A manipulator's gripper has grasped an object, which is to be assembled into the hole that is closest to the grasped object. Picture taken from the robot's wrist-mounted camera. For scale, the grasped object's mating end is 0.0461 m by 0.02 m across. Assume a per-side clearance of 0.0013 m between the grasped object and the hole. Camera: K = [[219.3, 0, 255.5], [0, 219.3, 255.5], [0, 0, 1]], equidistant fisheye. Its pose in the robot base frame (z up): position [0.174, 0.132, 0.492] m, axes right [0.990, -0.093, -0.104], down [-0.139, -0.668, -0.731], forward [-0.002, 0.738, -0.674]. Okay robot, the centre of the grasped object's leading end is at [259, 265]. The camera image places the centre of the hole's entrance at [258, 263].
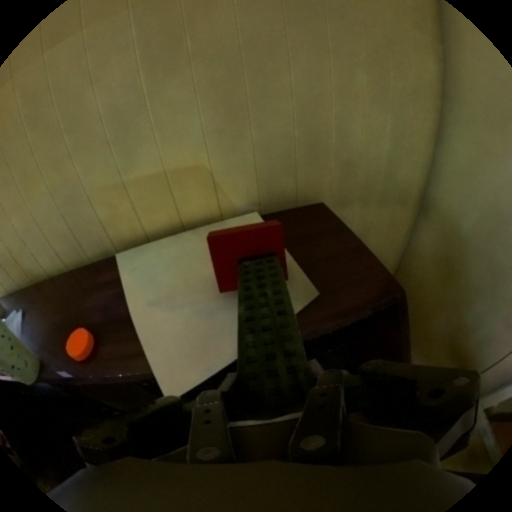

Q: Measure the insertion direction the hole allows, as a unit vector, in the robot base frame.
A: [-0.06, 0.92, -0.40]
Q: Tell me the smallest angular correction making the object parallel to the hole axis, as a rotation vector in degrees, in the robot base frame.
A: [-11, 1, 4]
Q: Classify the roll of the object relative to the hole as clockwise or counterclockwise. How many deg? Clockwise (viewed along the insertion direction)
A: counterclockwise, 3 degrees
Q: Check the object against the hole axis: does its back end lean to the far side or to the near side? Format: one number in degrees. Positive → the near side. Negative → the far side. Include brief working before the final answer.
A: If it were straight, the object would be seen about 22° from end-on
It's seen about 33° from end-on
Its back end leans 33 - 22 = 11° to the far side, so its leading end points to the near side
So: -11
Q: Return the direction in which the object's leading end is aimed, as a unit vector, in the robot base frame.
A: [0.02, 0.98, -0.21]
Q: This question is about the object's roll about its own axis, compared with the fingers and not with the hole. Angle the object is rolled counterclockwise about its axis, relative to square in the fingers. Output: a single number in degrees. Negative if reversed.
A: -1
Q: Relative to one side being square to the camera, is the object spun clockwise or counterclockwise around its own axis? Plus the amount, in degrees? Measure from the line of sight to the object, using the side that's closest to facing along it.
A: counterclockwise, 5 degrees
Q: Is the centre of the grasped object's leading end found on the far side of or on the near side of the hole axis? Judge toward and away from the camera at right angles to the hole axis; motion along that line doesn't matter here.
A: near side
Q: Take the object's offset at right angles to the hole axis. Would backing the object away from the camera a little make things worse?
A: No
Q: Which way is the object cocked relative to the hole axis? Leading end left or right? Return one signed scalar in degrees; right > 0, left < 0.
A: 6
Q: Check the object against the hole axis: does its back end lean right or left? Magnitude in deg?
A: left, 6 degrees
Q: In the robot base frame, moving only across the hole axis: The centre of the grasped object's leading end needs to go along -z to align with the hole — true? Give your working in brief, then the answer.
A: Move right ≈ -0.8 mm, along [0.98, 0.12, 0.13]
Move to the far side ≈ 2.7 mm, along [0.17, -0.38, -0.91]
z: -0.8 × 0.13 + 2.7 × -0.91 = -2.6 mm
So: yes
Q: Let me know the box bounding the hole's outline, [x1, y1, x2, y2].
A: [236, 251, 279, 276]
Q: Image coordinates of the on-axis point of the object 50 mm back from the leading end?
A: [263, 293]
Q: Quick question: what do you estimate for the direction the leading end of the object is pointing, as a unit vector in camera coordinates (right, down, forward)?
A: [-0.05, -0.50, 0.86]
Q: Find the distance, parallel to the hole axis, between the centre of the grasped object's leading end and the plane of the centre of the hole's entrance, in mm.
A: Hard to tell from this far: roughly 2 to 29 mm. A closer look would settle it.
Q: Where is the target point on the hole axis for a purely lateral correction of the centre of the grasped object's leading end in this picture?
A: [259, 267]
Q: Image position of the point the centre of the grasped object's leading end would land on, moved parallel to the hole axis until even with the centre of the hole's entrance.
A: [258, 261]
